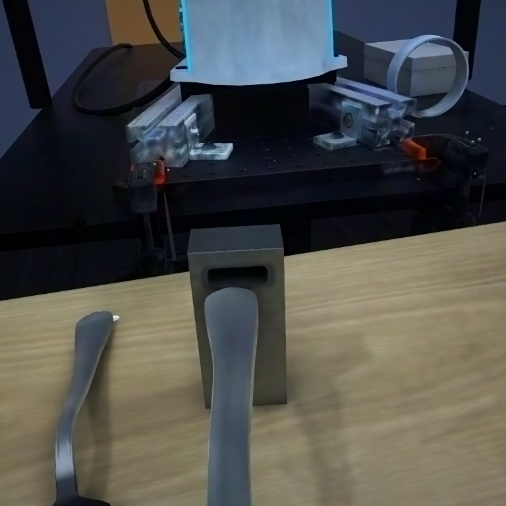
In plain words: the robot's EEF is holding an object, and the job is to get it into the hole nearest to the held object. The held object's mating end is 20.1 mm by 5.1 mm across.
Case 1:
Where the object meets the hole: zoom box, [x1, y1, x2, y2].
[120, 260, 310, 450]
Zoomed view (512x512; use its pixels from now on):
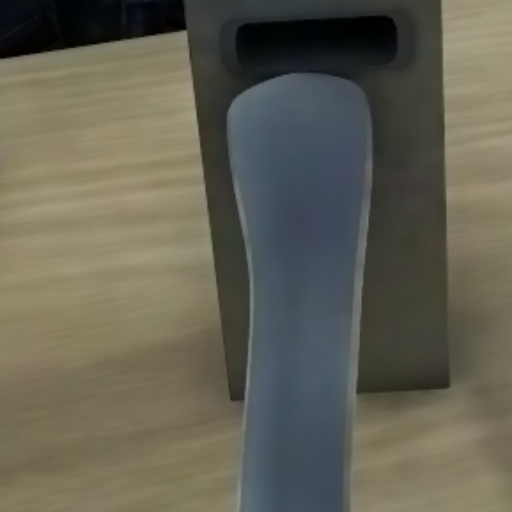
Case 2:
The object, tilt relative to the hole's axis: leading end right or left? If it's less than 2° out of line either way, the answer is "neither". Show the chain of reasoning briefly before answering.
Leading end at [298, 81]
50 mm back along its center line: [301, 310]
If it were straight, that would be at [297, 311]
The difference has a component of 4.0 px right
At about 8.61 px/mm, that's 4.0 / 8.61 = 0.5 mm
Its tail end leans asin(0.5 / 50) = 1° that way, so its leading end points left
So: neither
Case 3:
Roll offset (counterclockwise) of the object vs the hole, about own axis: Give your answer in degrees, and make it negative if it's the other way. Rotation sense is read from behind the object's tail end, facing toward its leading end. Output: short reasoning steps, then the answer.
Across its leading end, its midline runs from [264, 84] to [332, 77]
Matched to the hole, that would run from [263, 83] to [332, 79]
So it's rolled about 2° counterclockwise
So: 2
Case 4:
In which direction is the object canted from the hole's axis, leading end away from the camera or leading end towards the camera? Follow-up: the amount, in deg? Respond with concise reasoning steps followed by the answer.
If it were straight, the object would be seen about 32° from end-on
It's seen about 32° from end-on
Its tail end leans 32 - 32 = 0°
So: 0°
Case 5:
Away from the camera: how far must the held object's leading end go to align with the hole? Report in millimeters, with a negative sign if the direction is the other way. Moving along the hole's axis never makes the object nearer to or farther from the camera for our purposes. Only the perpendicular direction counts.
-4.2
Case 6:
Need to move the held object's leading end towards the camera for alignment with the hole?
yes
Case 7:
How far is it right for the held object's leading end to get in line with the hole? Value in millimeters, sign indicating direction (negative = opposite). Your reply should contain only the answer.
2.8
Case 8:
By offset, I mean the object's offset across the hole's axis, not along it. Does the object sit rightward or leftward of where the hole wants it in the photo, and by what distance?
Leftward, 2.8 mm
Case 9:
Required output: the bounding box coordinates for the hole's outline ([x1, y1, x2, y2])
[233, 14, 398, 75]
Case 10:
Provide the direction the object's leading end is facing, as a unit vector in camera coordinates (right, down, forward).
[-0.04, -0.47, 0.88]
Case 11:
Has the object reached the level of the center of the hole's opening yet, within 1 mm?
no
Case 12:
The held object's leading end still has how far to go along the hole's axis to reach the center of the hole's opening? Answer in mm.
3.2 mm
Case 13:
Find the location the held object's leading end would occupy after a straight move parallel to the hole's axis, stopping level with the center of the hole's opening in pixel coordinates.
[298, 69]
